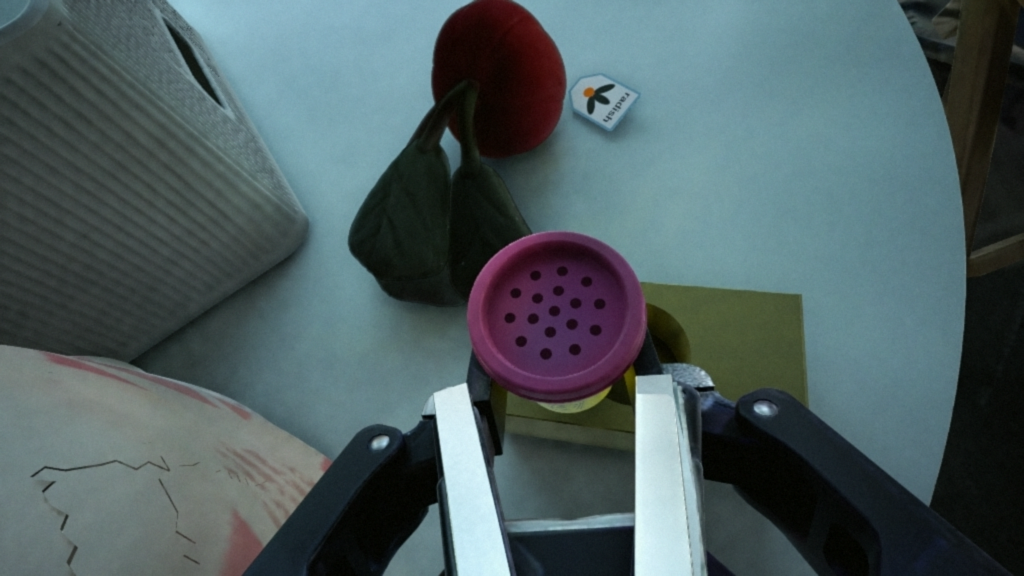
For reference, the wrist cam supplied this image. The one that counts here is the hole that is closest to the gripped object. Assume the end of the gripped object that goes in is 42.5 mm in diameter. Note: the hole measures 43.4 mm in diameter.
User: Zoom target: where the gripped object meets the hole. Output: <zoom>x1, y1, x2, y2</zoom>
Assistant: <zoom>340, 126, 790, 576</zoom>
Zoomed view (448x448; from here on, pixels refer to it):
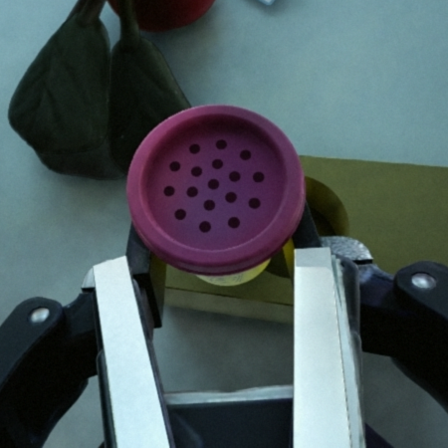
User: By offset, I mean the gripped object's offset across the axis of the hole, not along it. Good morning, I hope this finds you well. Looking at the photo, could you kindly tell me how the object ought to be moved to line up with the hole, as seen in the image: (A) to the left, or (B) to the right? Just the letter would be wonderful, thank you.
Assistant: B
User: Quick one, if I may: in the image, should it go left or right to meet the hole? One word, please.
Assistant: right
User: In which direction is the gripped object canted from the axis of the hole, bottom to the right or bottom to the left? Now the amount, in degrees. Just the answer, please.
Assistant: Left, 0.2°
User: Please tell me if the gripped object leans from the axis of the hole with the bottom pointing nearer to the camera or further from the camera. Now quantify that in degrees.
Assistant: Nearer, 1.1°
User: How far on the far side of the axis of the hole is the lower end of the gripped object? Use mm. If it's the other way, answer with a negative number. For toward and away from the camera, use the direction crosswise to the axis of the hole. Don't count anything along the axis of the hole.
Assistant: -8.6
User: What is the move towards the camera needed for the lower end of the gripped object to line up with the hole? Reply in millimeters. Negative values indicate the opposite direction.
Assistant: -8.6
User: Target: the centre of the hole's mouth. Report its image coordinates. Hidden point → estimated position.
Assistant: (292, 224)
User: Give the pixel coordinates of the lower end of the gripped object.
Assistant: (226, 237)
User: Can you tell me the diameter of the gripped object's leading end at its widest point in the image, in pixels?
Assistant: 98 px
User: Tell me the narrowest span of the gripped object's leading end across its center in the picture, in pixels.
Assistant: 94 px
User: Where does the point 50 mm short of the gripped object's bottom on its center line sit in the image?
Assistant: (213, 185)
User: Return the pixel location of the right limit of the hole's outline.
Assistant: (349, 222)
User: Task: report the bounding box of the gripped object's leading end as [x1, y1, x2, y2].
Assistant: [177, 191, 275, 286]
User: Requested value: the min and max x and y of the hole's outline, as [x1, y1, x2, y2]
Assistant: [238, 174, 349, 278]
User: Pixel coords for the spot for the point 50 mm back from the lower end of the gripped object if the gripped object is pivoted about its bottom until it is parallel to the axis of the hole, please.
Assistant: (213, 188)
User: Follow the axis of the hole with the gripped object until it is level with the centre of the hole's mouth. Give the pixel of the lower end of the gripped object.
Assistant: (228, 246)
